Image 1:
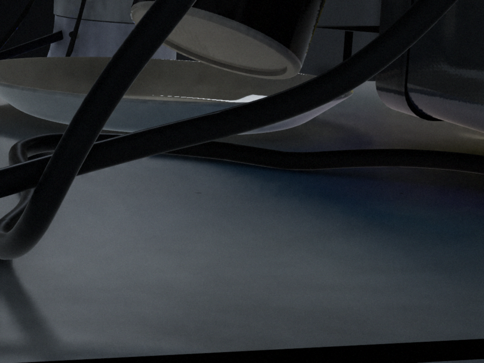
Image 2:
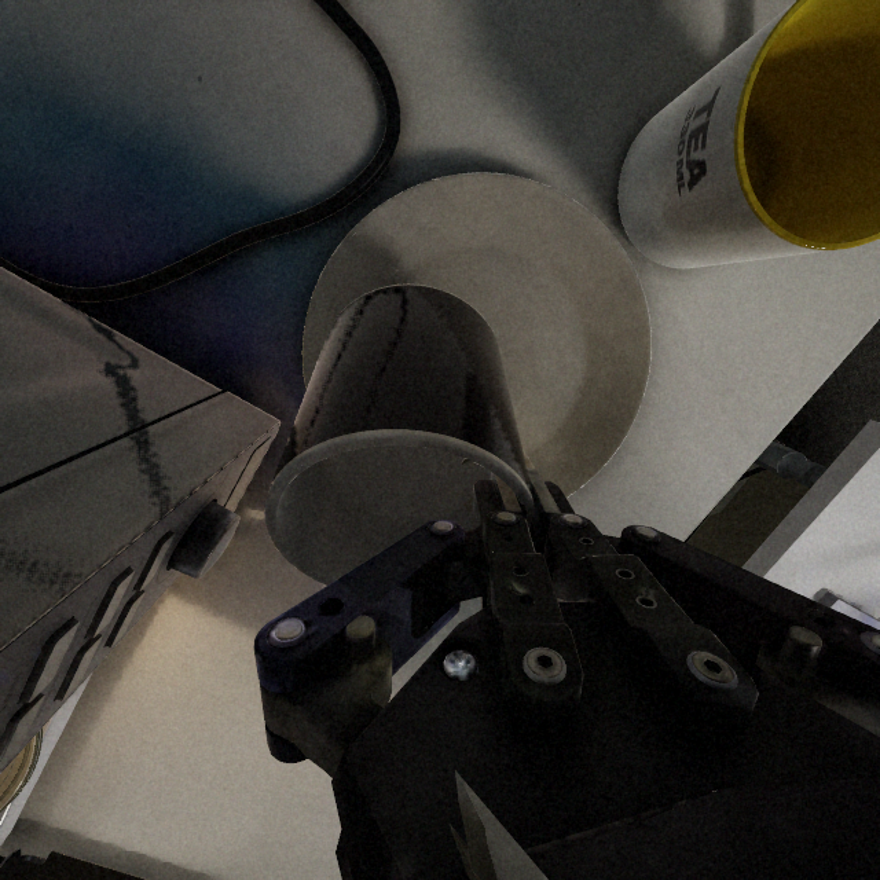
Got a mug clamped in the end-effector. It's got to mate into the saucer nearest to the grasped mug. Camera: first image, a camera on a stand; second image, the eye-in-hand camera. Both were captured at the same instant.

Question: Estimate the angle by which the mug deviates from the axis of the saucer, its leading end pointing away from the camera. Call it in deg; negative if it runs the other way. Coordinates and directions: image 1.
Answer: -19
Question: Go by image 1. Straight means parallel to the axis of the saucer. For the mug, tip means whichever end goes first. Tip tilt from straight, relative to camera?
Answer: 19° toward the camera.
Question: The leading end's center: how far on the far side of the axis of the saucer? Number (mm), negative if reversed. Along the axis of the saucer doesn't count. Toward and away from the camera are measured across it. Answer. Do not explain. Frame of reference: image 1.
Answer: -25.5
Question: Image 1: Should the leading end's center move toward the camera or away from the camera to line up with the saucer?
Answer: away
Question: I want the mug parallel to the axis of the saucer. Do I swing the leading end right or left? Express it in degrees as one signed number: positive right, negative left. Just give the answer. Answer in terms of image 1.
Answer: 16
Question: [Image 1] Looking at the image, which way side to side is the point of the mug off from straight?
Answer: Left
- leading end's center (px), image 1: (213, 45)
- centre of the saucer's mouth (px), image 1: (162, 77)
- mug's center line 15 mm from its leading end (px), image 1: (223, 17)
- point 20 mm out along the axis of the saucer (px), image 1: (164, 36)
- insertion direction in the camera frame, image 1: [-0.06, 0.98, 0.18]
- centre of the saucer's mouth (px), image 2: (478, 369)
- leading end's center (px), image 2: (413, 366)
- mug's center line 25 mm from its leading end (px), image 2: (411, 396)
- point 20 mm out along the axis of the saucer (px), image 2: (482, 375)
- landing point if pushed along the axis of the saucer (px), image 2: (414, 361)
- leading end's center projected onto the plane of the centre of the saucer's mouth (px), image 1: (211, 85)
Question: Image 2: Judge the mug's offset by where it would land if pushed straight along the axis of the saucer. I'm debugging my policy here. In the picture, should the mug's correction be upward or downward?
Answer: Downward
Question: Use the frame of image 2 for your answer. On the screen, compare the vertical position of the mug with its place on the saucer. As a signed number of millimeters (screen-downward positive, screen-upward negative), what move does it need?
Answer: +4.8 mm
